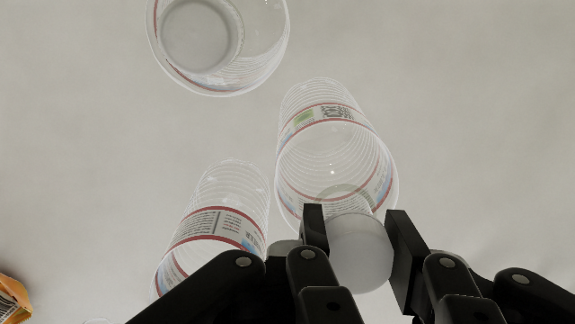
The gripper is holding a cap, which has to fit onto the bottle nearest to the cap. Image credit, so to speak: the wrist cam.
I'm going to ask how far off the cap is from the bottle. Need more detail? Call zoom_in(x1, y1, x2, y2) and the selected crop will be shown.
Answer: zoom_in(280, 110, 460, 290)
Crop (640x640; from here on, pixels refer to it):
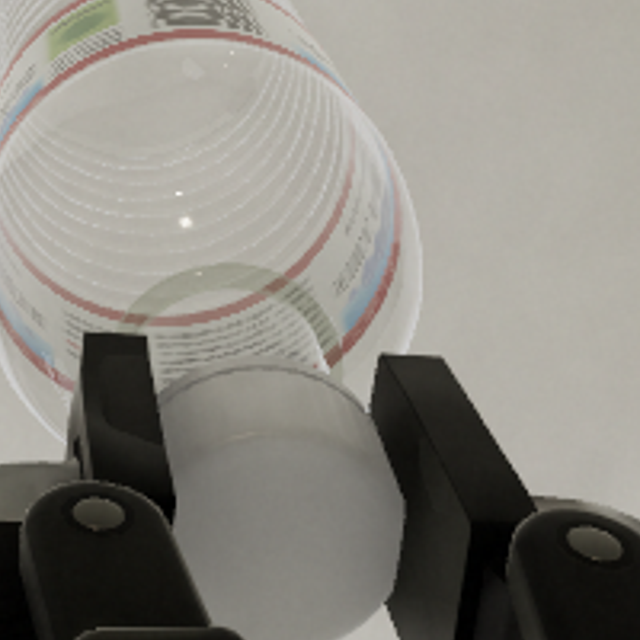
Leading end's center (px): [251, 472]
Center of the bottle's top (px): [224, 377]
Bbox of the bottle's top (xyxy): [104, 267, 343, 481]
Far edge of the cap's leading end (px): [279, 580]
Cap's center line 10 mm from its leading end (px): [265, 523]
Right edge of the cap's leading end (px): [379, 441]
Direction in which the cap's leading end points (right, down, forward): [-0.01, -0.34, 0.94]
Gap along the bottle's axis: 25.1 mm
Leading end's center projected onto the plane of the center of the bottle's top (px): [222, 364]

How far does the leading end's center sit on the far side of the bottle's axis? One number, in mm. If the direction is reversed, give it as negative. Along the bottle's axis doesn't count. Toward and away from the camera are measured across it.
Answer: -1.8

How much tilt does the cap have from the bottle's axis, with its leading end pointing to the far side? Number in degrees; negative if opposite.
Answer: 1

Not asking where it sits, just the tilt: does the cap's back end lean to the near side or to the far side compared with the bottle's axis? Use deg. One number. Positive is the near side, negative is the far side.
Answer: 1
